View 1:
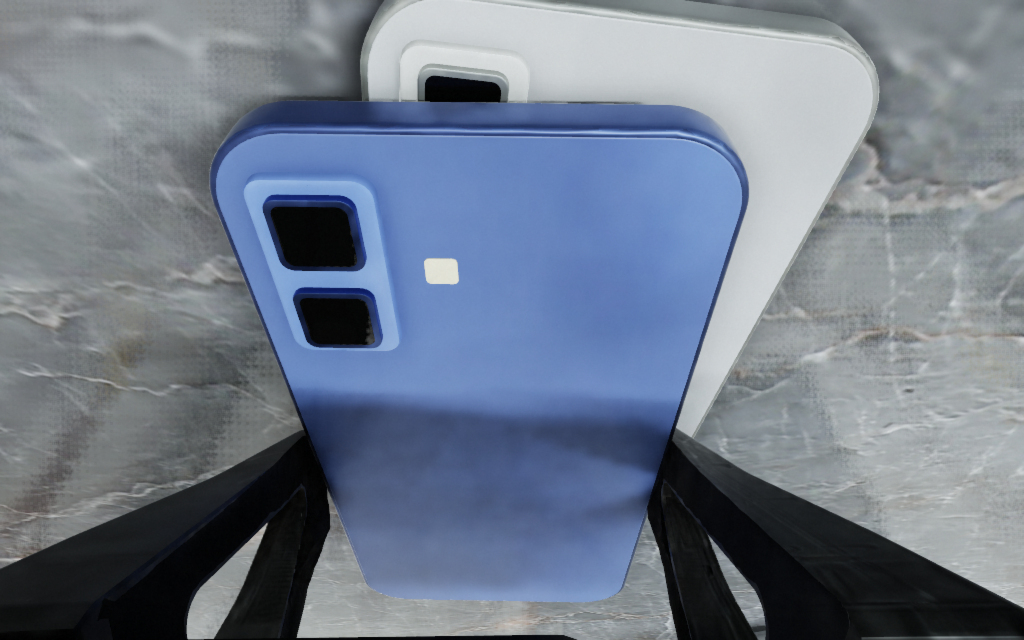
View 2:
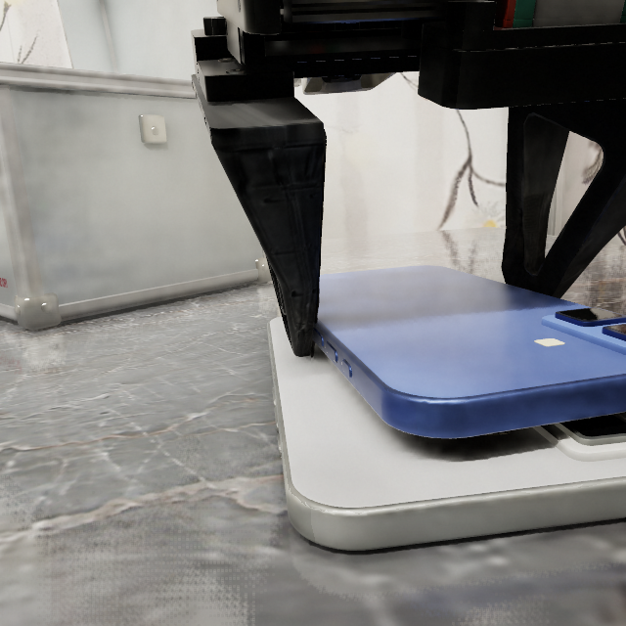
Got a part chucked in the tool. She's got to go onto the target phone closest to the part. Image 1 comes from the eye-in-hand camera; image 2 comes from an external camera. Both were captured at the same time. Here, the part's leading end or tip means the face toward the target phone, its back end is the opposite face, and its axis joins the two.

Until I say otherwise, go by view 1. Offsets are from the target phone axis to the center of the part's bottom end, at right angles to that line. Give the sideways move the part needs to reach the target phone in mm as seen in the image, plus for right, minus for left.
+12.8 mm
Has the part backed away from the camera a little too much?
Yes
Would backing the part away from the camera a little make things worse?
Yes
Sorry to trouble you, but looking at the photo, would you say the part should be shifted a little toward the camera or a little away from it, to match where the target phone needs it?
toward
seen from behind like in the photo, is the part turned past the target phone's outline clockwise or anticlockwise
anticlockwise
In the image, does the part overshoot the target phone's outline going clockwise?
No.
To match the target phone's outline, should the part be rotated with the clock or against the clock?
with
